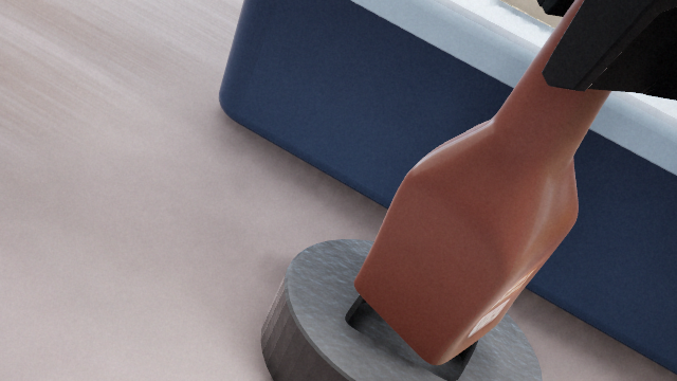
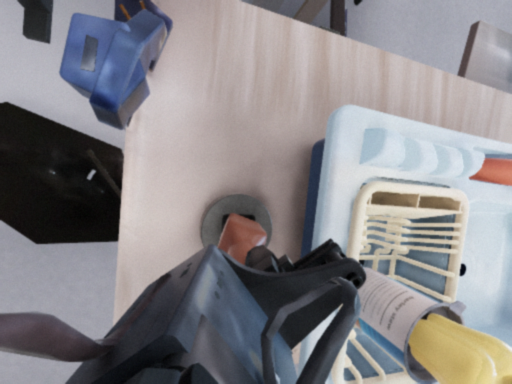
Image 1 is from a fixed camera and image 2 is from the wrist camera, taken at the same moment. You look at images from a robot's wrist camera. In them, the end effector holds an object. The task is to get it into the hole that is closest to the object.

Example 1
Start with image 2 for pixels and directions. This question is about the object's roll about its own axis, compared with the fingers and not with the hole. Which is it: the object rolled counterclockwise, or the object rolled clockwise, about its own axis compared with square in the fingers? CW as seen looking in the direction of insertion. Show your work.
Across its leading end, its midline runs from [224, 226] to [255, 238]
Square in the fingers, that would run from [230, 219] to [249, 245]
So it's rolled about 33° counterclockwise
=> Counterclockwise

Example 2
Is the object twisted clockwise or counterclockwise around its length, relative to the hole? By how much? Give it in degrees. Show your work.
Across its leading end, its midline runs from [224, 226] to [255, 238]
Matched to the hole, that would run from [223, 231] to [256, 233]
So it's rolled about 18° clockwise
=> 18 degrees clockwise

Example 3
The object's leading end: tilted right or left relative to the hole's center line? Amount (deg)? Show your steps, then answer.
Leading end at [240, 232]
50 mm back along its center line: [241, 250]
If it were straight, that would be at [256, 246]
The difference has a component of 14.6 px left
At about 1.26 px/mm, that's 14.6 / 1.26 = 11.6 mm
Its back end leans asin(11.6 / 50) = 13° that way, so its leading end points right
=> 13 degrees right

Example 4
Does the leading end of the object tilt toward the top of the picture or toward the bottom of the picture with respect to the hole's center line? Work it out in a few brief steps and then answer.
Leading end at [240, 232]
50 mm back along its center line: [241, 250]
If it were straight, that would be at [256, 246]
The difference has a component of 2.6 px toward the bottom of the picture
At about 1.28 px/mm, that's 2.6 / 1.28 = 2.0 mm
Its back end leans asin(2.0 / 50) = 2° that way, so its leading end points toward the top of the picture
=> Up
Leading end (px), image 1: [428, 302]
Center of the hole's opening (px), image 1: [416, 323]
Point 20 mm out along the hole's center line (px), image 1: [448, 263]
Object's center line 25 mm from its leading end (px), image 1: [468, 239]
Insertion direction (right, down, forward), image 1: [-0.38, 0.81, 0.45]
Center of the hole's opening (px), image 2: [238, 230]
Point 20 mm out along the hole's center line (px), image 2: [243, 235]
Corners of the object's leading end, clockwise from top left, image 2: [230, 211], [261, 223], [249, 253], [218, 241]
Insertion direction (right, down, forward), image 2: [-0.31, -0.06, 0.95]
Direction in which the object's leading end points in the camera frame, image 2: [-0.08, -0.11, 0.99]
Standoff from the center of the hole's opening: 7.4 mm
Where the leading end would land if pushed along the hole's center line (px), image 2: [238, 230]
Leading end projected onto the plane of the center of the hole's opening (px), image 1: [416, 324]

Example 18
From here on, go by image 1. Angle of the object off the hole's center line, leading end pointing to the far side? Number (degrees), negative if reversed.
13

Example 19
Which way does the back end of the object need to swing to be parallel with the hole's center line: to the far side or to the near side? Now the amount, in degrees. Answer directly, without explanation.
13 degrees to the far side
